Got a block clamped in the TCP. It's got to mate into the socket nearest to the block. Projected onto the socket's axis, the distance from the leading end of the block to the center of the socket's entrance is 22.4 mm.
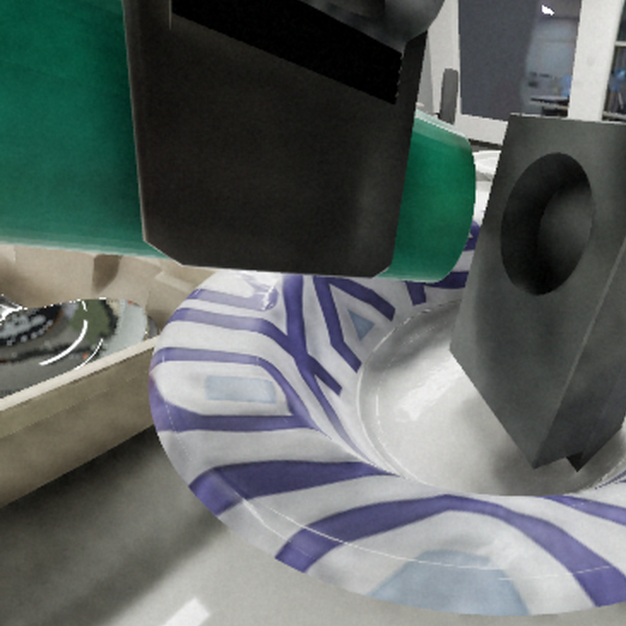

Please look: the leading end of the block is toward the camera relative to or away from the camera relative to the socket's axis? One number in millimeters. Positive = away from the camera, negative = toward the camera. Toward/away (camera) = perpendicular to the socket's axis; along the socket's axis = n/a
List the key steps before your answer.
Leading end at (439, 208), socket at (539, 226)
Gap along the axis ≈ 22.4 mm
Pushed straight in, it lands at (527, 230)
Its miss has a component of 10.1 px away from the camera
Scale that way ≈ 2.52 px/mm
Offset = 10.1 / 2.52 = 4.0 mm
So: +4.0

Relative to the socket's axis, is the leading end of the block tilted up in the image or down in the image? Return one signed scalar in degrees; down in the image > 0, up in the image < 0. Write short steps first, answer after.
Leading end at (439, 208)
30 mm back along its center line: (229, 154)
If it were straight, that would be at (229, 156)
The difference has a component of 1.2 px up in the image
At about 7.64 px/mm, that's 1.2 / 7.64 = 0.2 mm
Its rear end leans asin(0.2 / 30) = 0° that way
So: 0
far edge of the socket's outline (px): (502, 217)
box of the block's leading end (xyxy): [411, 128, 478, 283]
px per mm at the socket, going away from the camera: 2.6
